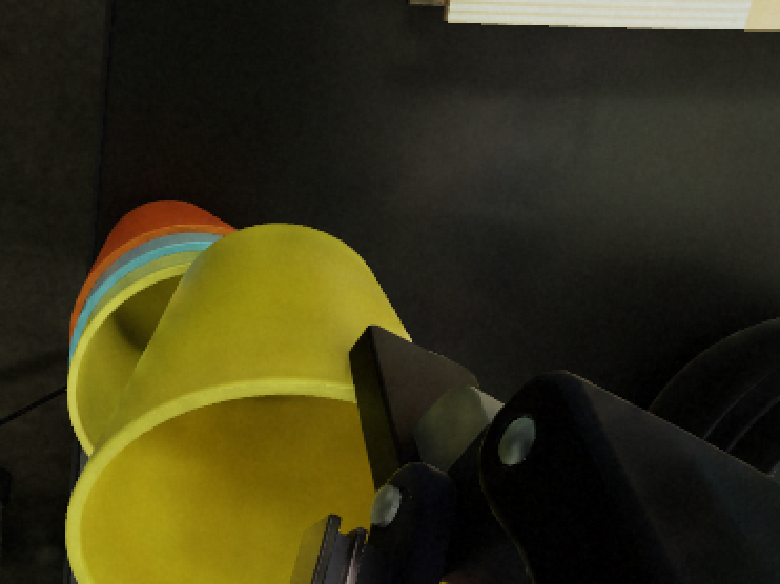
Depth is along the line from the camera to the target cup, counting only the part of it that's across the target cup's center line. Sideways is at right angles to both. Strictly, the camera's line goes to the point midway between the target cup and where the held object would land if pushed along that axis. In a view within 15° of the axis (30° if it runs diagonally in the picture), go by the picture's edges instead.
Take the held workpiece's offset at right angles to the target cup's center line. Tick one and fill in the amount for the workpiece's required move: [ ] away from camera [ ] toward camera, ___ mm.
Away from camera, 18.0 mm
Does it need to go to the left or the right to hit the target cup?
left
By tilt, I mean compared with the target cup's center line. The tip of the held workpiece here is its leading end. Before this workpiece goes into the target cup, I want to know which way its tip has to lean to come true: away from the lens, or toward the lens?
Away from the lens
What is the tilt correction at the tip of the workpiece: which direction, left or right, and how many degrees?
Left, 14.1°
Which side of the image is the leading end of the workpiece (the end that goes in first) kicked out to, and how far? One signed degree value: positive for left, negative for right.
-14.1°
